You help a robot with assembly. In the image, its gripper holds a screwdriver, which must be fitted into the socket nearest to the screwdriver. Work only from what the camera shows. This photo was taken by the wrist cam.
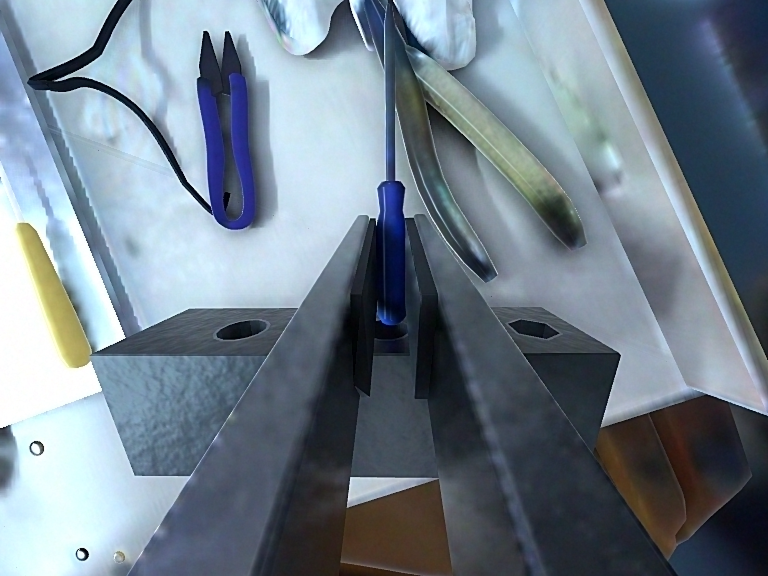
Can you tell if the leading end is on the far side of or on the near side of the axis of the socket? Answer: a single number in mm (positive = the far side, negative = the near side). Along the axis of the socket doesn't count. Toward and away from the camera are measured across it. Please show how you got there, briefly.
Leading end at (392, 320), socket at (386, 328)
Gap along the axis ≈ 0.8 mm
Pushed straight in, it lands at (392, 322)
Its miss has a component of 6.0 px to the far side
Scale that way ≈ 1.11 px/mm
Offset = 6.0 / 1.11 = 5.4 mm
Answer: +5.4

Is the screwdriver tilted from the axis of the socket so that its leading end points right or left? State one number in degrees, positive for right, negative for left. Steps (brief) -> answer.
Leading end at (392, 320)
50 mm back along its center line: (391, 182)
If it were straight, that would be at (391, 182)
The difference has a component of 0.7 px left
At about 3.01 px/mm, that's 0.7 / 3.01 = 0.2 mm
Its rear end leans asin(0.2 / 50) = 0° that way
Answer: 0

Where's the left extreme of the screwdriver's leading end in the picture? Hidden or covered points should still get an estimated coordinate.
(379, 321)

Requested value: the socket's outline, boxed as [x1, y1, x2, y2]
[363, 319, 409, 339]

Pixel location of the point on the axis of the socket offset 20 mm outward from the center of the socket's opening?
(385, 276)

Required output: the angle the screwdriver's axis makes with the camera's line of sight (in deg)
66°

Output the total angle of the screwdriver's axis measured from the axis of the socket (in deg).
1°
